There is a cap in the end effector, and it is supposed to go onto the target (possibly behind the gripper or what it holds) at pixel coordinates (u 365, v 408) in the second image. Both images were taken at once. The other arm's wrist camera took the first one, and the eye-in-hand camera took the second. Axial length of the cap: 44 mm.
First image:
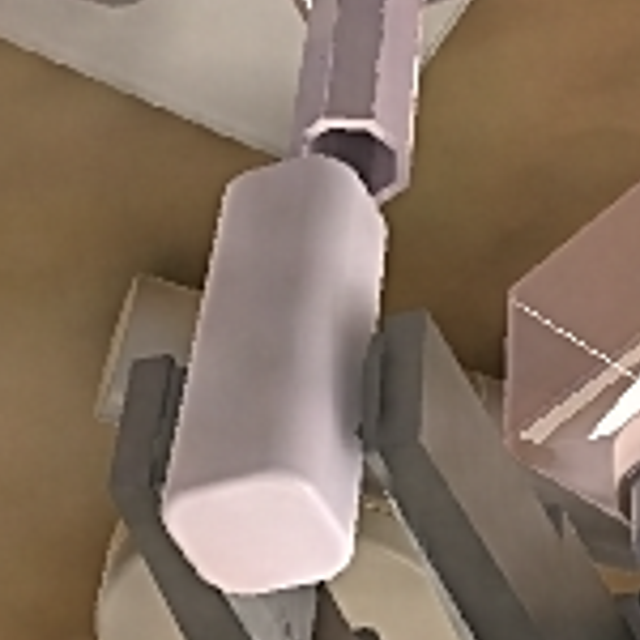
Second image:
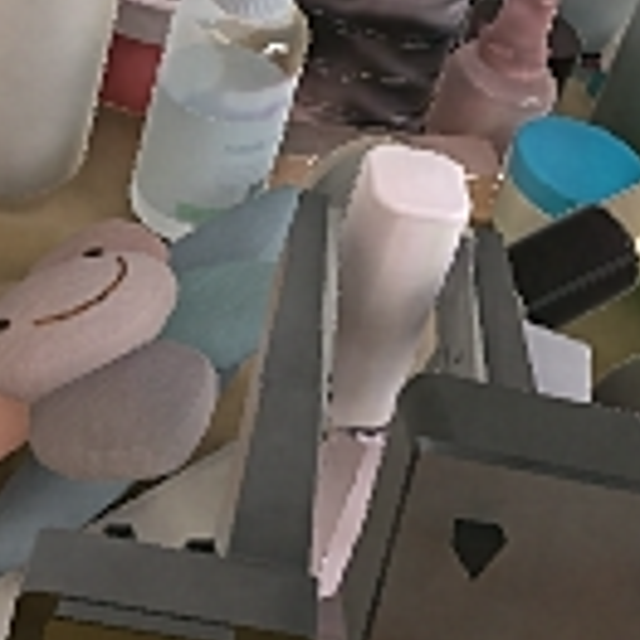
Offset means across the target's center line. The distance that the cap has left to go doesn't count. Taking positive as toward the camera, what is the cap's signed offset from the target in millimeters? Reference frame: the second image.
+2.6 mm
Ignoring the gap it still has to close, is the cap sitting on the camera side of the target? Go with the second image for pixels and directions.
Yes
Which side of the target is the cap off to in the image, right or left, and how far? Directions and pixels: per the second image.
Left, 4.6 mm
